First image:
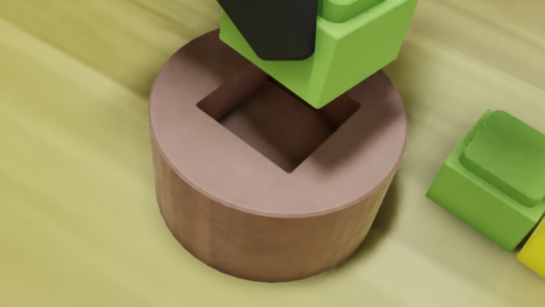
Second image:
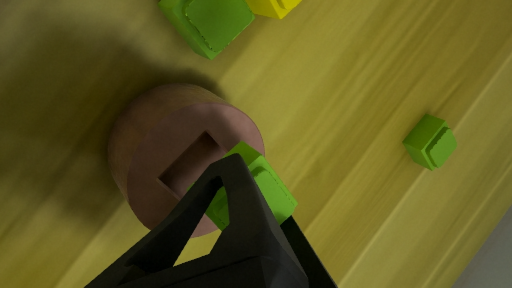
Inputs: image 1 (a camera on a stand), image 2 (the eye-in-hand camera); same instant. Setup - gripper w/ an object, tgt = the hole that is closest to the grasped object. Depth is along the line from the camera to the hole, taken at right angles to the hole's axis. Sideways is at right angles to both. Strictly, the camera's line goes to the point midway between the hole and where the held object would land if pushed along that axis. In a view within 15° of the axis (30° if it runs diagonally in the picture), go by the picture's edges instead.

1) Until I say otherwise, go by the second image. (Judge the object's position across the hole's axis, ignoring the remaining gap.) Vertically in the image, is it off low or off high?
High
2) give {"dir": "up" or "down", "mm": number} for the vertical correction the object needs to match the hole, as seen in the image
{"dir": "down", "mm": 5.5}
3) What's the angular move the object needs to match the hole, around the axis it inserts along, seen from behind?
4 degrees counterclockwise
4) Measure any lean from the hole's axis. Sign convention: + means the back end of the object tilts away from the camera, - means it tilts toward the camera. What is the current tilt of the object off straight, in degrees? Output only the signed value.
-7
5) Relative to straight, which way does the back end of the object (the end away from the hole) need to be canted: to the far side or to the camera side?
Far side
